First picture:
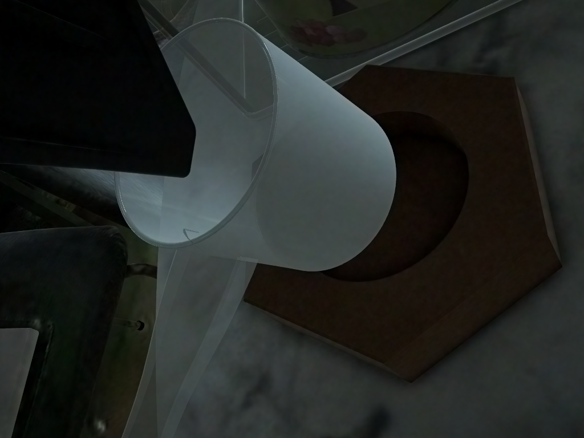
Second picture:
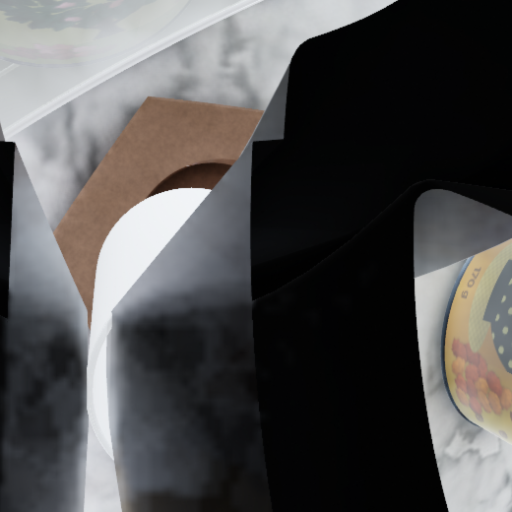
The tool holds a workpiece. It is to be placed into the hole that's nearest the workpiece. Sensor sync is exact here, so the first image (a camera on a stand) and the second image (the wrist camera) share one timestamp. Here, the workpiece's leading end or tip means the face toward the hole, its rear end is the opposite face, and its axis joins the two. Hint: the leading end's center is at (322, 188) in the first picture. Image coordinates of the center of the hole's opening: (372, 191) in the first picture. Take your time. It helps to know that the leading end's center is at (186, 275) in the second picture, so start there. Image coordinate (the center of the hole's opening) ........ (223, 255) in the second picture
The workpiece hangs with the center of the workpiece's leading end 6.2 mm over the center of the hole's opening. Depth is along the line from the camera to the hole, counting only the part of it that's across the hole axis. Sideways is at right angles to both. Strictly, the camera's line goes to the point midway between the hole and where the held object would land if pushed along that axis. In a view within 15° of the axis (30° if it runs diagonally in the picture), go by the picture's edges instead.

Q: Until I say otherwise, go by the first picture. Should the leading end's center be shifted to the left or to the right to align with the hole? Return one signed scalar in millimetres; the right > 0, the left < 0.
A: +8.9

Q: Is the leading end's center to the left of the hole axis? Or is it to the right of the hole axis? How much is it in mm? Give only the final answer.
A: Left, 8.9 mm
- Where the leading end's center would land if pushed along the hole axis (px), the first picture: (333, 199)

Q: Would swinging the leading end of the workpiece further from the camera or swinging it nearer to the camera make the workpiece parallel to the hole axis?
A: Nearer

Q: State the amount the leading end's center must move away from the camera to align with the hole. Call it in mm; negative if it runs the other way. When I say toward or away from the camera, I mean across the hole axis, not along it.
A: -6.9

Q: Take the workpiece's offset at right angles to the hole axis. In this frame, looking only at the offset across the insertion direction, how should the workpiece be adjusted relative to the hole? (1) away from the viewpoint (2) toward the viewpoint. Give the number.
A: 2
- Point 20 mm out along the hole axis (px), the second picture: (245, 264)
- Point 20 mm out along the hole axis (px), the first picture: (338, 150)
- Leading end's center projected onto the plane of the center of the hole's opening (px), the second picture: (182, 272)
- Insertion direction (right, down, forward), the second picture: [-0.14, -0.12, 0.98]

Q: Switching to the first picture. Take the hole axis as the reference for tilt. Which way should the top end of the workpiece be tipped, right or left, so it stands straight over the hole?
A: It should be tipped right.

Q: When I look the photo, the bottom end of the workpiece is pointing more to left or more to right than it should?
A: right
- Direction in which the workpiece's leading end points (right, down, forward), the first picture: [0.59, 0.20, 0.78]
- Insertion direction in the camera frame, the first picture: [0.50, 0.44, 0.74]

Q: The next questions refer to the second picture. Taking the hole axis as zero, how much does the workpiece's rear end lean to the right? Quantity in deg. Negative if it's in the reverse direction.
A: 0

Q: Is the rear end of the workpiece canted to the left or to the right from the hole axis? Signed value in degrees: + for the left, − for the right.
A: 0

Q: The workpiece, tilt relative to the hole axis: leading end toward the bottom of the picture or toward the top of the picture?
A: Up

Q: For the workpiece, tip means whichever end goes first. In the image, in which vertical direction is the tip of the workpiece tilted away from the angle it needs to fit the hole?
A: Up
